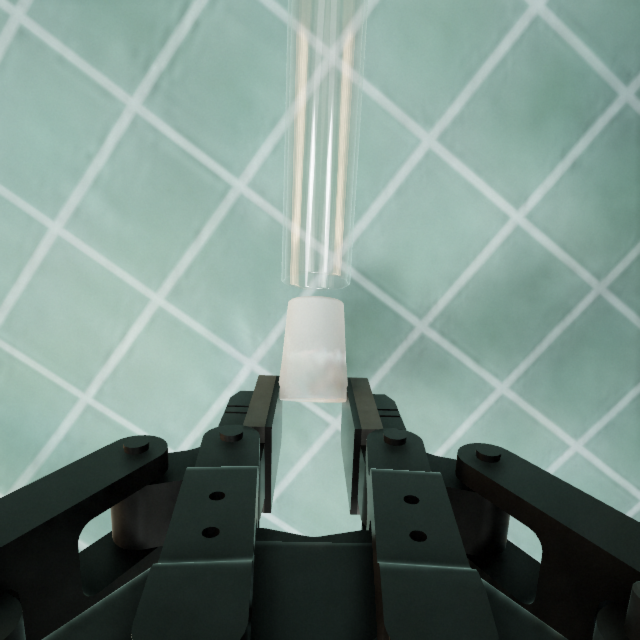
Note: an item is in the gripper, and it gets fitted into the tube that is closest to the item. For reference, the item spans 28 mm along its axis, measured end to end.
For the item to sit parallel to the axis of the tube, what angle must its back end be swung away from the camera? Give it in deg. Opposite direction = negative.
29

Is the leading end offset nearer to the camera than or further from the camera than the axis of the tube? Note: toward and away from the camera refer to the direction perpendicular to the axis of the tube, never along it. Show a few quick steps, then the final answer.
Leading end at [316, 301], tube at [315, 281]
Gap along the axis ≈ 5.2 mm
Pushed straight in, it lands at [316, 284]
Its miss has a component of 2.7 px nearer to the camera
Scale that way ≈ 0.86 px/mm
Offset = 2.7 / 0.86 = 3.1 mm
Answer: nearer

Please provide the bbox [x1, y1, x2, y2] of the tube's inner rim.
[284, 274, 347, 289]

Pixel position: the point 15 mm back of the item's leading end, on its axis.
[314, 354]

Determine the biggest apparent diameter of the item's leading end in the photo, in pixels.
56

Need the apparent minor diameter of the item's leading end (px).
13

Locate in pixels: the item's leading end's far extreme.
[315, 307]

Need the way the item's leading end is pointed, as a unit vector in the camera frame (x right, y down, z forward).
[0.03, -0.98, 0.19]

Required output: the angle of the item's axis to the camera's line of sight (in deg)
77

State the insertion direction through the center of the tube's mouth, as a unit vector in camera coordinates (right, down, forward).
[0.04, -0.95, -0.31]

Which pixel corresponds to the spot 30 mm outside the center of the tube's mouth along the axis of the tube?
[311, 376]

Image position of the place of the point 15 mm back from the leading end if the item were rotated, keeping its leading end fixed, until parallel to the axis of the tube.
[313, 350]

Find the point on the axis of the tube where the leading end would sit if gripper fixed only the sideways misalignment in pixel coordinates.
[315, 298]

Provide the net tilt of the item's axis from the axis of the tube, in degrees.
29
